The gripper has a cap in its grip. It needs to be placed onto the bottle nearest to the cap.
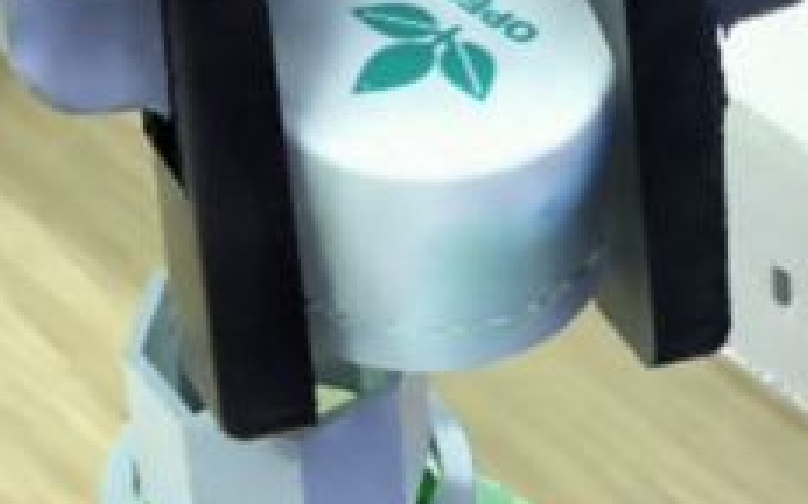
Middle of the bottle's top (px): x=273, y=330
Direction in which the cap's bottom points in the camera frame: [-0.04, 0.72, 0.70]
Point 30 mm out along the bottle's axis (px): x=246, y=57
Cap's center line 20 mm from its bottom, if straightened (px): x=414, y=61
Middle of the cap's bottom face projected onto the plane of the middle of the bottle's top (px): x=428, y=303
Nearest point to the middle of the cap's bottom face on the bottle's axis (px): x=267, y=272
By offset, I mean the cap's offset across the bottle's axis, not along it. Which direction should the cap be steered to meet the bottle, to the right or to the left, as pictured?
It should be steered to the left.
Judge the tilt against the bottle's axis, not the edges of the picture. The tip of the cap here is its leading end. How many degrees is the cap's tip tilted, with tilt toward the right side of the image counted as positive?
-3°
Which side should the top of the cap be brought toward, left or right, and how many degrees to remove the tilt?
Left, 3°
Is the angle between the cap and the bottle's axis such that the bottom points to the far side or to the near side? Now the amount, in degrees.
Near side, 2 degrees
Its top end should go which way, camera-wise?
Toward the camera.
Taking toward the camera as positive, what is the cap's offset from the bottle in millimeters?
-1.7 mm
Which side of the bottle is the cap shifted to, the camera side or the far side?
The far side, 1.7 mm.
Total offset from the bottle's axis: 12.8 mm
